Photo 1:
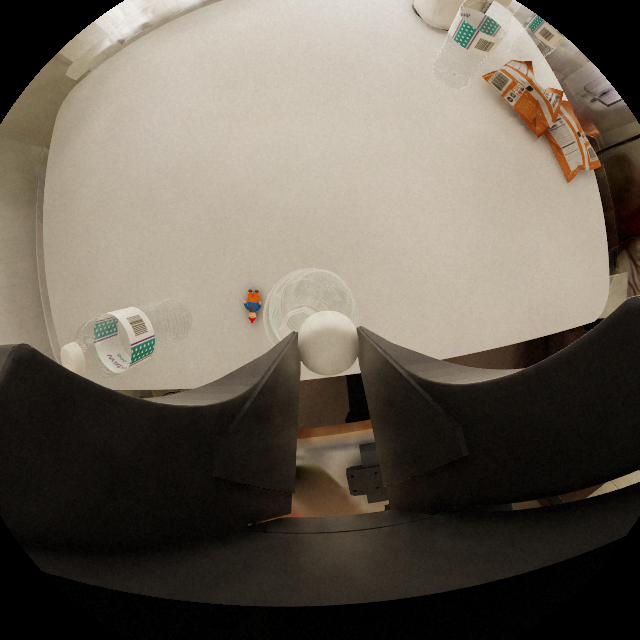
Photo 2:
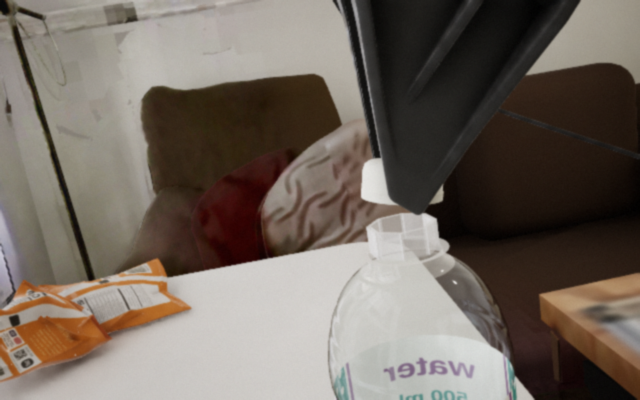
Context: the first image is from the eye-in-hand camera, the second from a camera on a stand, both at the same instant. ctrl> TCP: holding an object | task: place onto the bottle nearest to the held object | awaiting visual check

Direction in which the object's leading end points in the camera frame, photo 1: [-0.01, -0.35, 0.94]
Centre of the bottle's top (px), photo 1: (301, 332)
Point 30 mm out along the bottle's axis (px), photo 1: (291, 350)
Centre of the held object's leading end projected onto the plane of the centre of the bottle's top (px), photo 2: (403, 211)
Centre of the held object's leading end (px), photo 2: (401, 197)

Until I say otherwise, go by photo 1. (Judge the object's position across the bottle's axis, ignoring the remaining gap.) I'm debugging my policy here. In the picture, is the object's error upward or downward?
Downward

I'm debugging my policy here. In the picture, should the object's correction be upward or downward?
Upward
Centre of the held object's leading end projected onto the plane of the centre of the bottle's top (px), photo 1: (328, 336)
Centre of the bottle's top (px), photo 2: (400, 223)
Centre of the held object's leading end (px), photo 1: (327, 339)

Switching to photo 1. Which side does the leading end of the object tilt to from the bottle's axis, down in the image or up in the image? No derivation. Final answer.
Up

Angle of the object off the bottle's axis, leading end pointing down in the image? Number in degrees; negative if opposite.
-9.5
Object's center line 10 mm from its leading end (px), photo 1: (328, 348)
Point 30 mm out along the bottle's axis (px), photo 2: (389, 134)

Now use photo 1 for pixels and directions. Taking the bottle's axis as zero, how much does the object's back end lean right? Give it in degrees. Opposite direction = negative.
3.9

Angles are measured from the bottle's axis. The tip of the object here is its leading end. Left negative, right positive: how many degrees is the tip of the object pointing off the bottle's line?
-3.9°
